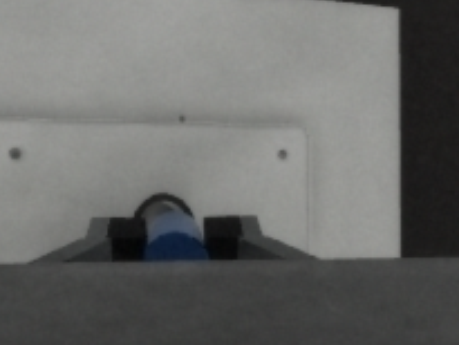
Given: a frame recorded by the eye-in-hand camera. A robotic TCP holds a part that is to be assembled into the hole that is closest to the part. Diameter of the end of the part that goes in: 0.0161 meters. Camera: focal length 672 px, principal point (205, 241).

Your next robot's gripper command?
Swing the part's back end 8° toward the top of the picture and 21° to the far side, pivoting on its leading end. Move the part 2 mm toward the top of the picture. Then guide it straight in.

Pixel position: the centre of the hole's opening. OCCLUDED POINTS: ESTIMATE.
(163, 227)

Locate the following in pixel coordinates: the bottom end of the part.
(174, 236)

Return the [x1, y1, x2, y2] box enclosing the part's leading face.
[148, 210, 200, 262]

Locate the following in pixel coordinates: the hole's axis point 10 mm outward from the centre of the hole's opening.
(175, 228)

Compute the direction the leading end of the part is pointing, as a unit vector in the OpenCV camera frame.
[-0.05, -0.15, 0.99]

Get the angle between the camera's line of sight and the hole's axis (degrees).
21°

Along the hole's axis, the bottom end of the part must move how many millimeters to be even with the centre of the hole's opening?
10 mm

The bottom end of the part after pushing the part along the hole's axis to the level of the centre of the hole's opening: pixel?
(163, 235)
